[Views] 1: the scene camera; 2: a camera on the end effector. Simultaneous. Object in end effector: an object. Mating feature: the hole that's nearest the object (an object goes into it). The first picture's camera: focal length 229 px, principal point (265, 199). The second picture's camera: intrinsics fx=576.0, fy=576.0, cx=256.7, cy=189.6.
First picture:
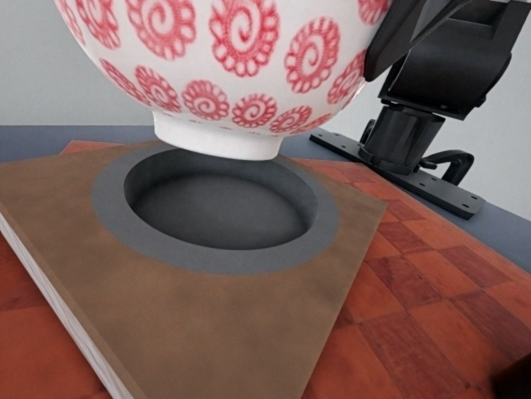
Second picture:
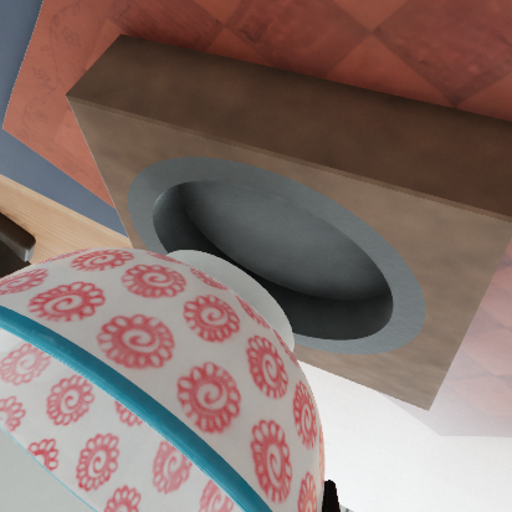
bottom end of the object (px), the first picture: (219, 144)
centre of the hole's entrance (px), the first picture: (230, 183)
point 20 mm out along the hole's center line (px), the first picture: (236, 141)
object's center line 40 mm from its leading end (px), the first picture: (234, 35)
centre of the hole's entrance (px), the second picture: (266, 269)
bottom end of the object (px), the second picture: (225, 307)
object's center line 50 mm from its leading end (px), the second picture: (123, 443)
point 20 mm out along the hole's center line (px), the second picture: (240, 321)
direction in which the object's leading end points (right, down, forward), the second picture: [0.50, -0.59, 0.63]
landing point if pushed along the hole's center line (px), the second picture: (247, 266)
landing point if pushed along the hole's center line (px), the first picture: (215, 177)
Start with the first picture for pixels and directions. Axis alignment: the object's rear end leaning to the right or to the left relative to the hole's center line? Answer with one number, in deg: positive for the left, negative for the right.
-1
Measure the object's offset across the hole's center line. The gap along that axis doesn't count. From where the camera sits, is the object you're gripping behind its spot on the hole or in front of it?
Behind
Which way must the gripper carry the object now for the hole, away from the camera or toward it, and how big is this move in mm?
Toward the camera, 3 mm.
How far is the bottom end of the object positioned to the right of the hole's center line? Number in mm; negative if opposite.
-7
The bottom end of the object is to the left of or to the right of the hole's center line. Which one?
left
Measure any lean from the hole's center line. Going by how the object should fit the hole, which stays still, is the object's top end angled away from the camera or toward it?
The top end is angled 11 degrees away from the camera.
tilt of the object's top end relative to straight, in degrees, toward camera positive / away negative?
-11°
